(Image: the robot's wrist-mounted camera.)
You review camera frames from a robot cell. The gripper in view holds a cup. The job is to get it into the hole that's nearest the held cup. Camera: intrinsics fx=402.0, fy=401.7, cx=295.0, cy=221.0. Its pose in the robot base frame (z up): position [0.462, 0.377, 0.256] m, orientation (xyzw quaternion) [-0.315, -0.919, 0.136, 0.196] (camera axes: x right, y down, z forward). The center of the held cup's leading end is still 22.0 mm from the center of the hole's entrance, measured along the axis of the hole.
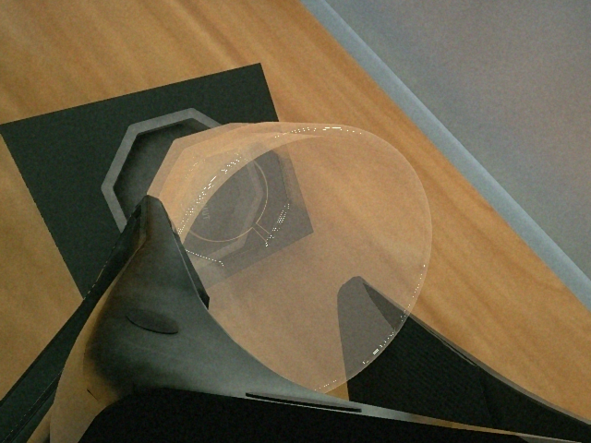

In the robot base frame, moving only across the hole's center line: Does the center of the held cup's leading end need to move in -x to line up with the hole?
no
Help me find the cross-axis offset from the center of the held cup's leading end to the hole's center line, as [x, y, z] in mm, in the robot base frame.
[5.0, -5.1, 2.9]
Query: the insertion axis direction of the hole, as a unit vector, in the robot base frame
[0.00, -0.49, -0.87]
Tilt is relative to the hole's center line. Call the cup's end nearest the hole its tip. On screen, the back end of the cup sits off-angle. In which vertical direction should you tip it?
Up
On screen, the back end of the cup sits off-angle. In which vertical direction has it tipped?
Down
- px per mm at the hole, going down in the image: 2.0
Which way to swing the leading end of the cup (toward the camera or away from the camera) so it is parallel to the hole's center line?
toward
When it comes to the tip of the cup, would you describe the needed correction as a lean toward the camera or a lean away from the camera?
Toward
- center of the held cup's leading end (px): (222, 196)
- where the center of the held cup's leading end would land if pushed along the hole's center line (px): (205, 196)
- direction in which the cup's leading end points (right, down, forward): [-0.44, -0.31, 0.84]
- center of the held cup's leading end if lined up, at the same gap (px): (207, 190)
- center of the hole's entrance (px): (191, 191)
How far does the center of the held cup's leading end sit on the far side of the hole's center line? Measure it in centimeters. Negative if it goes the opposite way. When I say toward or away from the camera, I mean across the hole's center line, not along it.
0.73
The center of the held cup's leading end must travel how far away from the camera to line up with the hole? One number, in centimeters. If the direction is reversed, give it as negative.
-0.73
